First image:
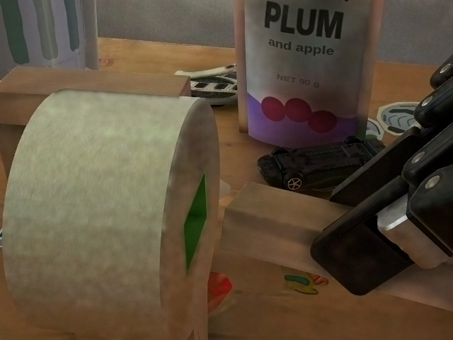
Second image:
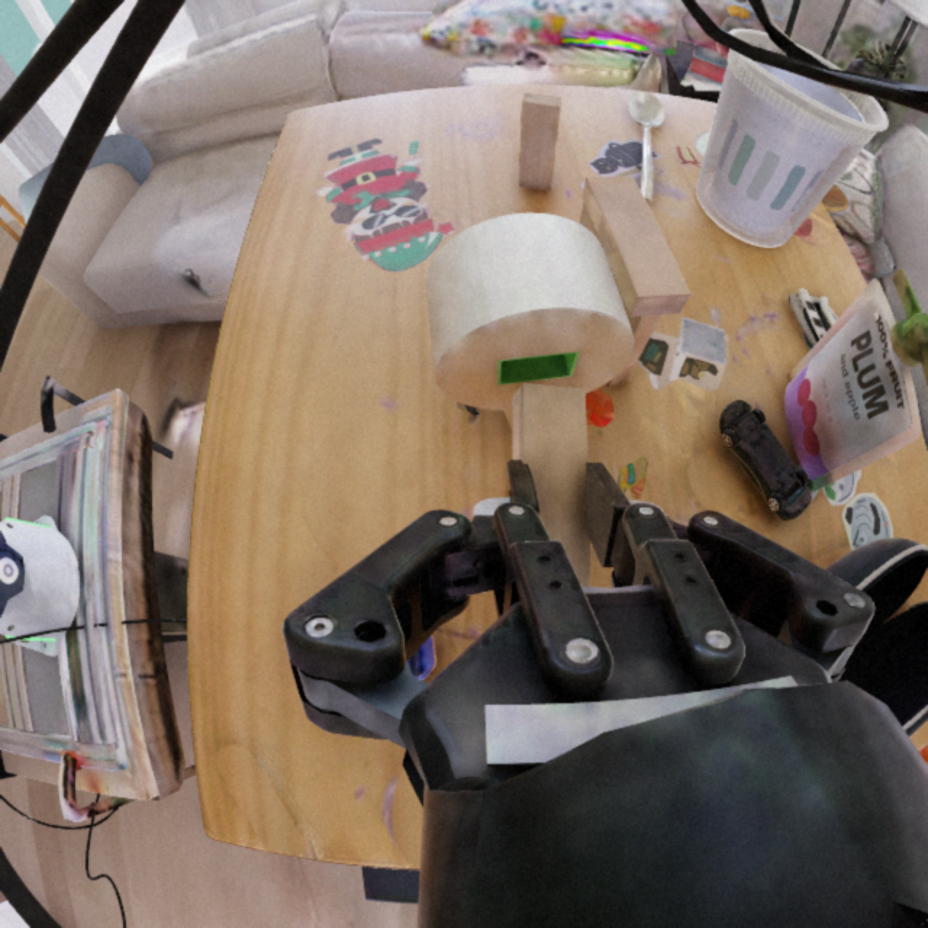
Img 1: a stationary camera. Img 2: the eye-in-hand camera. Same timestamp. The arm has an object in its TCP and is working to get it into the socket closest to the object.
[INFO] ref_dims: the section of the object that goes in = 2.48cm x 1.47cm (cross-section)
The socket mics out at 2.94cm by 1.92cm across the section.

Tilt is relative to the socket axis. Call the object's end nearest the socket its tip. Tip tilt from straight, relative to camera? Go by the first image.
4° away from the camera.

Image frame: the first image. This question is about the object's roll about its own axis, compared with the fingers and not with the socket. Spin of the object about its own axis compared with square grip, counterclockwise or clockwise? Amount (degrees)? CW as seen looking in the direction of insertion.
10° clockwise

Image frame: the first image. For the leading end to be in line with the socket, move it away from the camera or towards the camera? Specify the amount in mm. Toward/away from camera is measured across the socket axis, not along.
1 mm away

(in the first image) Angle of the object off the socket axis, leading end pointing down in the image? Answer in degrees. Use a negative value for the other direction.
-9

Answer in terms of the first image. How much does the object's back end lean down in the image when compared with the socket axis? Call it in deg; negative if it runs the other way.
9

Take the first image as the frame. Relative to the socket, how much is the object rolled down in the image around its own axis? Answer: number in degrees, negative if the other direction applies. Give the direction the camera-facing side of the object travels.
-13

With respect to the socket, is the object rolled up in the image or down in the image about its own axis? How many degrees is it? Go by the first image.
13° up

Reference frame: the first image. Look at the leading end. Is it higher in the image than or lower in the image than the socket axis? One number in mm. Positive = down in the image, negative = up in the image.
-4

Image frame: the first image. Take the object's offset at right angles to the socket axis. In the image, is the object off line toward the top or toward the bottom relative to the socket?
Toward the top
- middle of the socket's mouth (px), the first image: [196, 220]
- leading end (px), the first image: [233, 213]
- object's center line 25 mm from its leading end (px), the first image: [308, 232]
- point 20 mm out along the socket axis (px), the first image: [255, 226]
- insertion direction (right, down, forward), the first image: [-0.98, -0.09, 0.17]
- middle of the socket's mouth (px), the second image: [537, 368]
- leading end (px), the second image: [548, 392]
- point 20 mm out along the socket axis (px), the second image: [546, 414]
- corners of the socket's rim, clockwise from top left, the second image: [501, 361], [576, 352], [569, 375], [500, 384]
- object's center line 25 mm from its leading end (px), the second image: [549, 455]
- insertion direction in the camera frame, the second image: [-0.12, -0.95, 0.30]
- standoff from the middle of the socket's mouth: 12 mm
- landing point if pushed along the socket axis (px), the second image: [542, 364]
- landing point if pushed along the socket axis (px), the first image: [196, 209]

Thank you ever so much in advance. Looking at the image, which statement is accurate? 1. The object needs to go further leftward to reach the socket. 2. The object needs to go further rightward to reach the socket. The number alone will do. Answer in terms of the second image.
1

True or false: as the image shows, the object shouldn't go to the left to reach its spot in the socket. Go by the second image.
False
